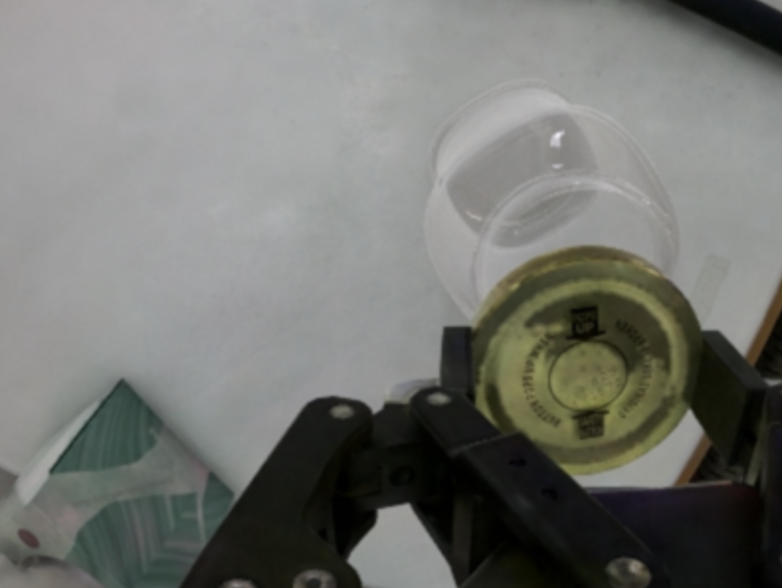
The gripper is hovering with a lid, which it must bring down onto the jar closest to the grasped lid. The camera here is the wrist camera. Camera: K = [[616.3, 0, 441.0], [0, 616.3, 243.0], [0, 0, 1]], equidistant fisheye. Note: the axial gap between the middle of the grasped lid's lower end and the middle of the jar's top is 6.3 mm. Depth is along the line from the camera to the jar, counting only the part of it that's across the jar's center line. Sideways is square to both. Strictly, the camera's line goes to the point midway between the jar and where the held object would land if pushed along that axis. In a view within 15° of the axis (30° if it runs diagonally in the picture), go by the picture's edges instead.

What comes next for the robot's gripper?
Tilt the lid's tail end 4 deg farther from the camera, pivoting on its leading end. Shift the lid 9.1 mm right and 16.0 mm closer to the camera. Then push it straight on.
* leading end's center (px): (580, 359)
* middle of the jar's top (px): (585, 289)
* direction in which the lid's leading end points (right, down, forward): [0.03, -0.27, 0.96]
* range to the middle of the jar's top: 17.0 cm
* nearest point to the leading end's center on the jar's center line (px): (590, 298)
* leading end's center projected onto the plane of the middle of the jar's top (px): (576, 348)
